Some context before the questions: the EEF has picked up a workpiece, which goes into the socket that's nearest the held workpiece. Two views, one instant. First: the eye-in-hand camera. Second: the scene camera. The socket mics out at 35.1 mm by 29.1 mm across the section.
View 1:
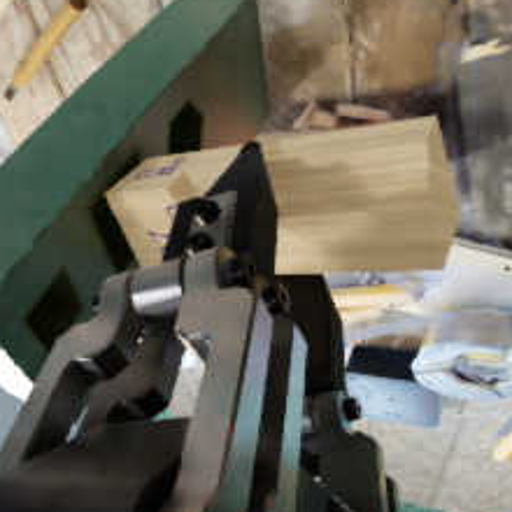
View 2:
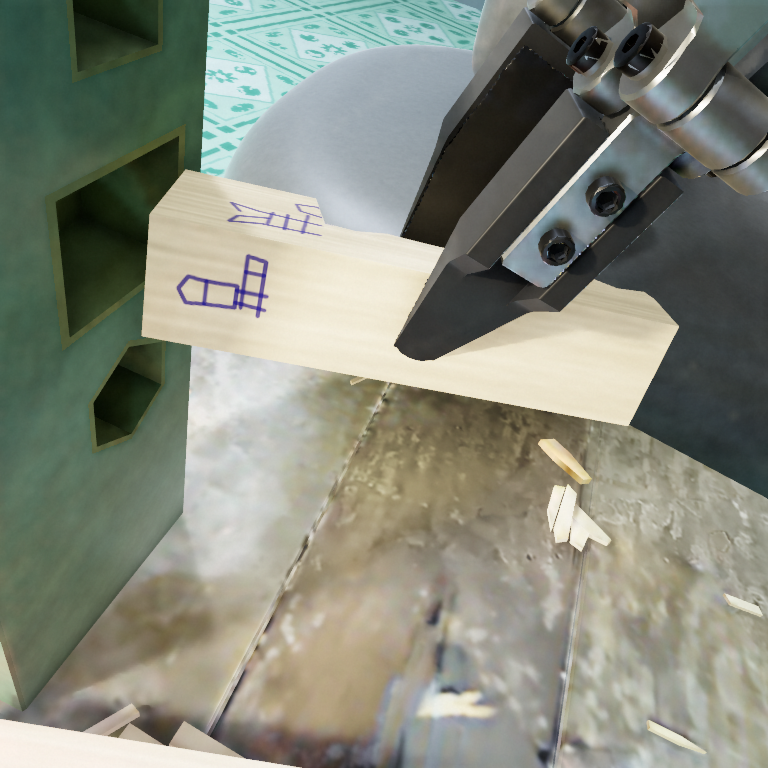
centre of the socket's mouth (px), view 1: [127, 215]
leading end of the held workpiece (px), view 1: [145, 213]
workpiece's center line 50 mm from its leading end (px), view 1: [269, 206]
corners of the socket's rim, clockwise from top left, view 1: [136, 150], [159, 220], [119, 277], [89, 209]
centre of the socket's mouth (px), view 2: [125, 234]
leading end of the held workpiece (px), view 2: [164, 248]
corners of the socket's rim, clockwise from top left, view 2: [55, 201], [179, 135], [175, 257], [69, 337]
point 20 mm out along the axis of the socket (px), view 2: [215, 272]
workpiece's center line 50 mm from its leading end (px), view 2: [408, 298]
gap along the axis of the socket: 7.3 mm
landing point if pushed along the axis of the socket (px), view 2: [132, 234]
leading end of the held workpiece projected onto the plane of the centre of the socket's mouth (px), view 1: [127, 208]

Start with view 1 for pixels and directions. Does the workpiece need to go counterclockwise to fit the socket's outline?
Yes

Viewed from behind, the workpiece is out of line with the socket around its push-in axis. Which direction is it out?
Clockwise

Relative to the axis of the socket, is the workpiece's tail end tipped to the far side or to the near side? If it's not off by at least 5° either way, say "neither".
near side

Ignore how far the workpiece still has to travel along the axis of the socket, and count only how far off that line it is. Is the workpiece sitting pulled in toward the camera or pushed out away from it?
Pulled in toward the camera, 1.1 mm.

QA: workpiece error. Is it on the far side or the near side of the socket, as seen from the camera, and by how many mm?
Near side, 1.1 mm

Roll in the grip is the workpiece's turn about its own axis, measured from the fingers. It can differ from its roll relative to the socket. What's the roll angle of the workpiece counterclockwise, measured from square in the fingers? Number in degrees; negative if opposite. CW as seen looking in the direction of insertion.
-11

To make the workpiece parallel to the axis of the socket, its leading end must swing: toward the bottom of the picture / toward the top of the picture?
up

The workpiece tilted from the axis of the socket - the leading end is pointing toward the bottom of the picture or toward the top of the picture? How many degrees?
down, 13°

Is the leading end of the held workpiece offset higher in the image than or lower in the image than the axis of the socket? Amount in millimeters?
higher, 2.3 mm

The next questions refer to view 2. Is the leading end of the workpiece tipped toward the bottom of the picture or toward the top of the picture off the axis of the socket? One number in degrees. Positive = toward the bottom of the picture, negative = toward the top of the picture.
12

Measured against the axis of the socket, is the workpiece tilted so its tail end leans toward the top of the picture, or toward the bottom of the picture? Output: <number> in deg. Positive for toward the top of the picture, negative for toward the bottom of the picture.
12
